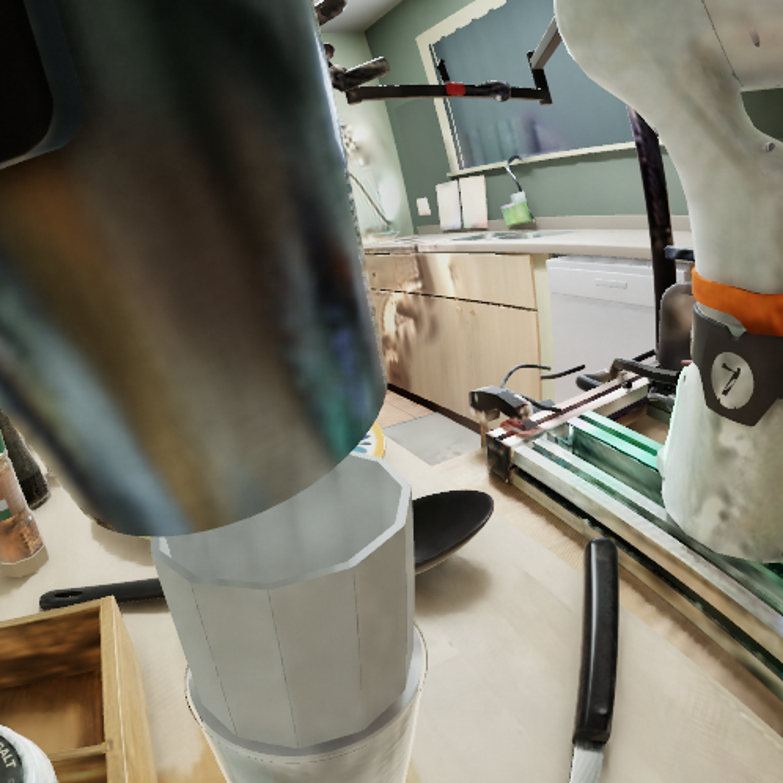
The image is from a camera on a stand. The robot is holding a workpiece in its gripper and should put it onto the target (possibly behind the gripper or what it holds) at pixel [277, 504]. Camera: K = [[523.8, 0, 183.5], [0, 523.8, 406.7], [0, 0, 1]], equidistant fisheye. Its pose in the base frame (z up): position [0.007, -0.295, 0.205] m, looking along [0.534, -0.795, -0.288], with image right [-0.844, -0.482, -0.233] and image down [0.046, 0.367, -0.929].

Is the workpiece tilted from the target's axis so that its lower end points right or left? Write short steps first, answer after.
Lower end at (221, 412)
30 mm back along its center line: (128, 215)
If it were straight, that would be at (170, 201)
The difference has a component of 40.7 px left
At about 7.88 px/mm, that's 40.7 / 7.88 = 5.2 mm
Its rear end leans asin(5.2 / 30) = 10° that way, so its lower end points right
=> right
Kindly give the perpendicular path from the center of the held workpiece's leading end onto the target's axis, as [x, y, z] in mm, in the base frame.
[-4.1, -3.9, 0.0]
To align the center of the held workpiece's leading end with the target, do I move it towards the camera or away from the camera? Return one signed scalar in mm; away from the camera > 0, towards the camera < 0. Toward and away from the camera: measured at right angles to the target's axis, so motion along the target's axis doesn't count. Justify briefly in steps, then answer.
Lower end at (221, 412), target at (277, 504)
Gap along the axis ≈ 17.1 mm
Pushed straight on, it lands at (244, 516)
Its miss has a component of 4.7 px towards the camera
Scale that way ≈ 3.18 px/mm
Offset = 4.7 / 3.18 = 1.5 mm
=> 1.5
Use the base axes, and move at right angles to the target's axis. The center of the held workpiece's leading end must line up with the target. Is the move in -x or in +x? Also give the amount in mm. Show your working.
Move right ≈ 5.5 mm, along [-0.89, -0.46, 0.00]
Move away from the camera ≈ 1.5 mm, along [0.46, -0.89, 0.00]
x: 5.5 × -0.89 + 1.5 × 0.46 = -4.2 mm
=> -x, 4.2 mm
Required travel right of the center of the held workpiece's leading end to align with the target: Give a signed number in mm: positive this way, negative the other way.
5.5
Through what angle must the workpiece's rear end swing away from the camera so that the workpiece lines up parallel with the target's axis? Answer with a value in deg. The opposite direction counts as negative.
11
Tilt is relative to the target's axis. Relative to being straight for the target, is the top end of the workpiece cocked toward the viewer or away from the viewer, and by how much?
Toward the viewer, 11°
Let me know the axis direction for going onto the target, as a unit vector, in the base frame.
[0.00, 0.00, -1.00]
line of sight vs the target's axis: 61 degrees
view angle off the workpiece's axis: 62 degrees
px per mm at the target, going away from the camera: 3.1
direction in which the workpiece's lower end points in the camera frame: [0.40, 0.81, 0.44]
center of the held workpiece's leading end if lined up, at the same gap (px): (257, 401)
